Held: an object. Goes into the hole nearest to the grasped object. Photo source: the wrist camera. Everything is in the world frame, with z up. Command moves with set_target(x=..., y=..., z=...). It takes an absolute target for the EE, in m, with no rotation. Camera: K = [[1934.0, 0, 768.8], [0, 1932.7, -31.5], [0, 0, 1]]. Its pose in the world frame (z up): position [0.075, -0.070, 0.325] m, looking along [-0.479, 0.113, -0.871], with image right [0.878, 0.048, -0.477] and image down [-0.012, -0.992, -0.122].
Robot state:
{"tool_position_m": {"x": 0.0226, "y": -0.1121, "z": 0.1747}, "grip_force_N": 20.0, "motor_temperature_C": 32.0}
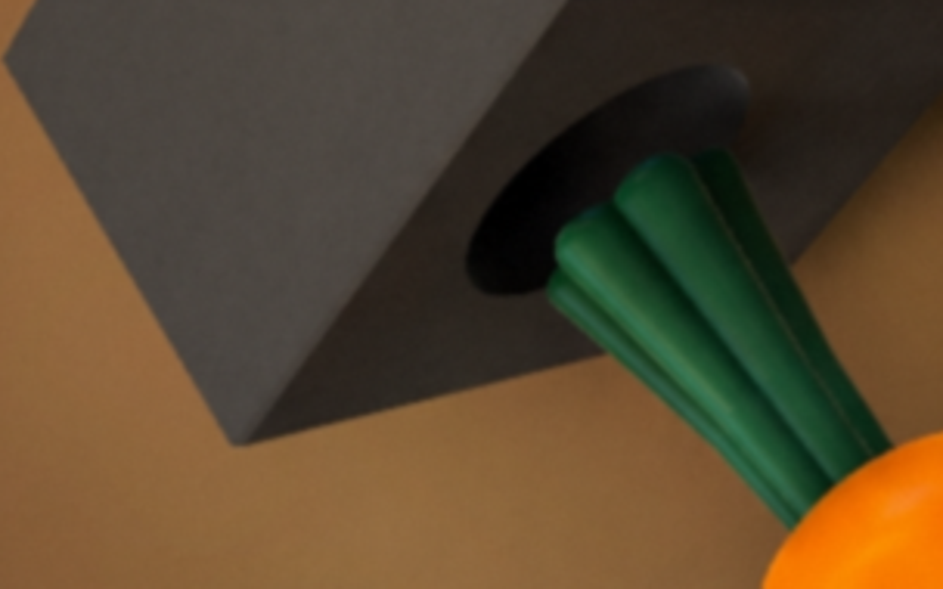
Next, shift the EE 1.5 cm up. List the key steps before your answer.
Now at {"x": 0.0226, "y": -0.1121, "z": 0.1747}
Move by {"x": 0.0000, "y": 0.0000, "z": 0.0150}
x: 0.0226 + 0.0000 = 0.0226
y: -0.1121 + 0.0000 = -0.1121
z: 0.1747 + 0.0150 = 0.1897
Final answer: set_target(x=0.0226, y=-0.1121, z=0.1897)
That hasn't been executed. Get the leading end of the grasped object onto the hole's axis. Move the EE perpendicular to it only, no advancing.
set_target(x=0.0233, y=-0.1114, z=0.1764)
